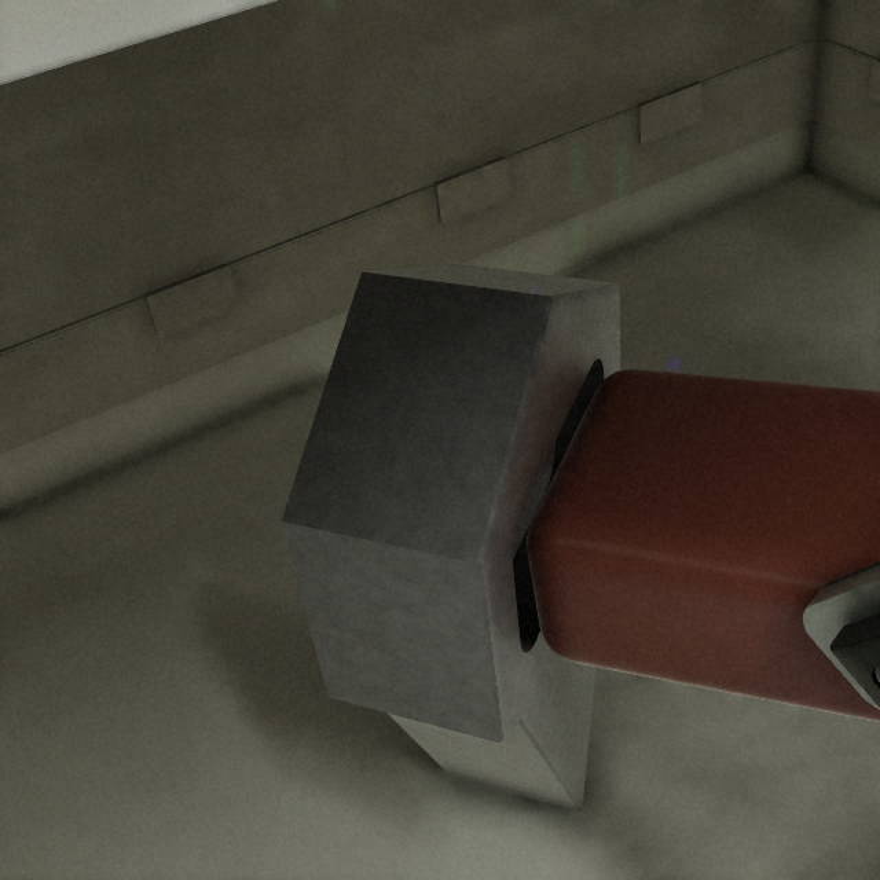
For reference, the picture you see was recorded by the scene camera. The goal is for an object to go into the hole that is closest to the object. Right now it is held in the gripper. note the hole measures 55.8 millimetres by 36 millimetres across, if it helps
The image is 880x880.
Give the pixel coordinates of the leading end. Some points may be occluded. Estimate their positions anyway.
(568,505)
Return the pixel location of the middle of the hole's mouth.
(564,501)
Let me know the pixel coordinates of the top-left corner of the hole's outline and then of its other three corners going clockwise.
(603,342), (606,476), (523,670), (509,533)
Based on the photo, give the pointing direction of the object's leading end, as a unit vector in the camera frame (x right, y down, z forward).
[-0.91, -0.11, 0.40]
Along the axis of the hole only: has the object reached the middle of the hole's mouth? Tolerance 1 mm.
Yes
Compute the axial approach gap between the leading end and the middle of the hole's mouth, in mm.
1 mm
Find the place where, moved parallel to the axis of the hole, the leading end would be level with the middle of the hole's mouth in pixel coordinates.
(564,504)
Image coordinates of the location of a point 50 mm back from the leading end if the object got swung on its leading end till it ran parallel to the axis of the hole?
(838,557)
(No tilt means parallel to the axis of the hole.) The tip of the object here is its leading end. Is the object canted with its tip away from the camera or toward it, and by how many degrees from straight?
Tip away from the camera, 3.0°
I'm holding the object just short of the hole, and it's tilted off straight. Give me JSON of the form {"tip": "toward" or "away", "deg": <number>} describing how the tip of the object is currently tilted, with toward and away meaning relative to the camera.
{"tip": "away", "deg": 3.0}
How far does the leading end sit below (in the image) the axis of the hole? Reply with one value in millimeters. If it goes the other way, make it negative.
1
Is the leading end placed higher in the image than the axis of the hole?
No
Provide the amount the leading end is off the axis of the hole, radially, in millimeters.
1 mm
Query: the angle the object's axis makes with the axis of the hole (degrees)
4.1°
